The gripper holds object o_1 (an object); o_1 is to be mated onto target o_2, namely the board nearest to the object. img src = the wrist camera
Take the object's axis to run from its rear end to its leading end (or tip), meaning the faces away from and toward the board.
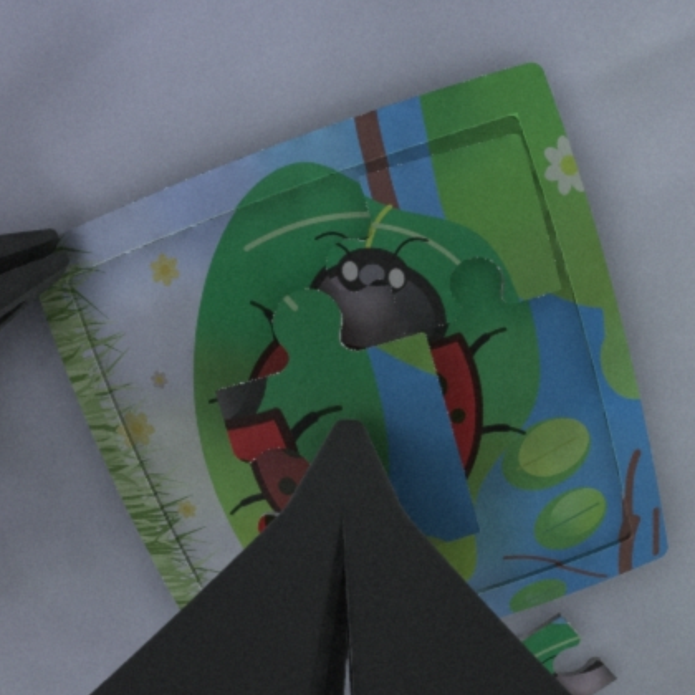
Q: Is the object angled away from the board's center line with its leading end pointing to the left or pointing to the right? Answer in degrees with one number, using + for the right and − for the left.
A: 0
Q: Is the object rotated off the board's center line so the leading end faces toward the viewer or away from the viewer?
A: Away
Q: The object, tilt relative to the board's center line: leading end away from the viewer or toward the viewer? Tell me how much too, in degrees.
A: Away, 12 degrees
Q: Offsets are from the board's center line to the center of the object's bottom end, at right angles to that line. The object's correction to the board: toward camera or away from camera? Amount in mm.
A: Away from camera, 6.1 mm.
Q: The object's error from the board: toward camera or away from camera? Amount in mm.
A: Toward camera, 6.1 mm.
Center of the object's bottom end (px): (348, 463)
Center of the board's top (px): (359, 421)
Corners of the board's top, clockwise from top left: (68, 276), (515, 113), (631, 534), (237, 648)
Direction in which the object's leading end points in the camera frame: [-0.02, 0.07, 1.00]
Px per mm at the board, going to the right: 3.8
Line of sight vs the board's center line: 19 degrees
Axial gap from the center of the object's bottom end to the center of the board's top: 42.3 mm
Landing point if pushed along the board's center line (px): (357, 399)
